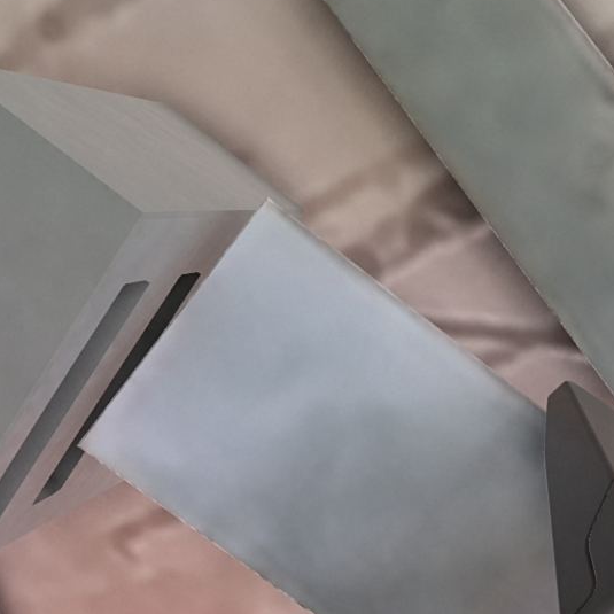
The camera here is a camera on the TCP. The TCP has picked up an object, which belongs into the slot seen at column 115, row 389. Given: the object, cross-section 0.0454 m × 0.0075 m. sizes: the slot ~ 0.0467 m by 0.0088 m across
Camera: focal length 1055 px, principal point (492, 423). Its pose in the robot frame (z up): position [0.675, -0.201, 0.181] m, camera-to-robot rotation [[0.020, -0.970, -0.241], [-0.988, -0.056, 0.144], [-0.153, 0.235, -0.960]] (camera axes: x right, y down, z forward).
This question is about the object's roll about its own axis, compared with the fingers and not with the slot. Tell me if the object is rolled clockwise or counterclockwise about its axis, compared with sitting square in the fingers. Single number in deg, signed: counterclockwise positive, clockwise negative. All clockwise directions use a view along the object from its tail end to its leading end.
-28
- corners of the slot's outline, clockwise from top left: (179, 274), (203, 271), (58, 492), (29, 507)
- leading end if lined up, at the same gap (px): (139, 407)

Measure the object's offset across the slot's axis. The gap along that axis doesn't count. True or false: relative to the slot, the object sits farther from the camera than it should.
False

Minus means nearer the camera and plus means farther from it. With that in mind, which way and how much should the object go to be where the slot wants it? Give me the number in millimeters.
+16 mm

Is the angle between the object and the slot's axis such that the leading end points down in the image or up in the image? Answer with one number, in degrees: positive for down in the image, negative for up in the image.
1
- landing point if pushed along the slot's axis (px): (150, 301)
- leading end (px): (175, 320)

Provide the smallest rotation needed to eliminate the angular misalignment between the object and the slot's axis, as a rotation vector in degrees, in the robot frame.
[-1, 1, 0]
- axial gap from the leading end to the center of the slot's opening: 5 mm
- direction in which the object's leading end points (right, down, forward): [-0.80, -0.59, -0.04]

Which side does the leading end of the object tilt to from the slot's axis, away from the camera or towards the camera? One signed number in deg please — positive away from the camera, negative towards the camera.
-1

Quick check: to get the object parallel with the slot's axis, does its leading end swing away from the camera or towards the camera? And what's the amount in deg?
1 degree away

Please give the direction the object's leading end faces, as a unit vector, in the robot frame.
[0.57, 0.82, 0.02]
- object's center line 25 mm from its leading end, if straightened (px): (311, 423)

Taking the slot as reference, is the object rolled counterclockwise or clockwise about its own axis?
clockwise
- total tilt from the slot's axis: 1 degree
